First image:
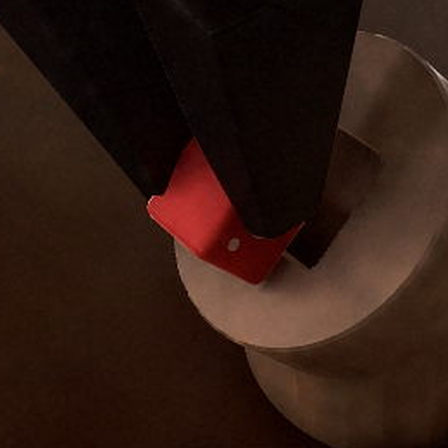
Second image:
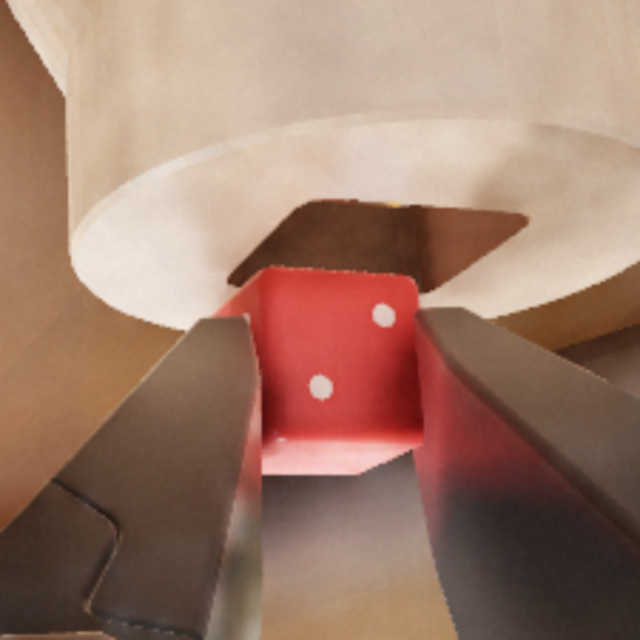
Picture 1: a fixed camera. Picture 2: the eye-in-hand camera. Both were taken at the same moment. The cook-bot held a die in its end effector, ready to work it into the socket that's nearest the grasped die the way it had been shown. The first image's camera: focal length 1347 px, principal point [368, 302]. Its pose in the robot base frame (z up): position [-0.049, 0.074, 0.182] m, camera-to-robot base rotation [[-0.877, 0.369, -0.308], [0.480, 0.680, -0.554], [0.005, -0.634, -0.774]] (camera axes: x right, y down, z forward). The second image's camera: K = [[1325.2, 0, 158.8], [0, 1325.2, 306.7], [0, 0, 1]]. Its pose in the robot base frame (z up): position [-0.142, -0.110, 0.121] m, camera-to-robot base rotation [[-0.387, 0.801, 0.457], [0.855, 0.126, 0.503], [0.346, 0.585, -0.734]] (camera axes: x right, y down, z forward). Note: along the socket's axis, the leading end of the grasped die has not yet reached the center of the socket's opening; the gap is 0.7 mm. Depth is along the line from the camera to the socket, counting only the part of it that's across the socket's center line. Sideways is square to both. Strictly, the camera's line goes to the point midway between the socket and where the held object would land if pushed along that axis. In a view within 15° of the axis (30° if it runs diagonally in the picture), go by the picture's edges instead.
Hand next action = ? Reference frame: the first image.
Shift the die 7.8 mm toward the top of the picture and 2.7 mm nearer to the camera. Then push it straight in.

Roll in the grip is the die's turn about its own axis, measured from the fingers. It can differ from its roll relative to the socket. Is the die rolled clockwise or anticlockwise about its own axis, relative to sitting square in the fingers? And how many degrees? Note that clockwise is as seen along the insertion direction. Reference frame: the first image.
Clockwise, 20 deg
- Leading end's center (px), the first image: [260, 225]
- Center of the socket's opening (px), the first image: [305, 185]
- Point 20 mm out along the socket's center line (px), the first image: [217, 128]
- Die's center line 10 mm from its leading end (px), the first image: [216, 200]
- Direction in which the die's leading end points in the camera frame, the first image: [0.52, 0.28, 0.81]
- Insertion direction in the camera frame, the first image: [0.52, 0.29, 0.80]
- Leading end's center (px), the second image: [307, 293]
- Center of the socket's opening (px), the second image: [371, 252]
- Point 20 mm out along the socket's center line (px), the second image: [398, 506]
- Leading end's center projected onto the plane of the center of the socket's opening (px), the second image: [306, 285]
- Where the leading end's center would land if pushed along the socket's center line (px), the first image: [263, 226]
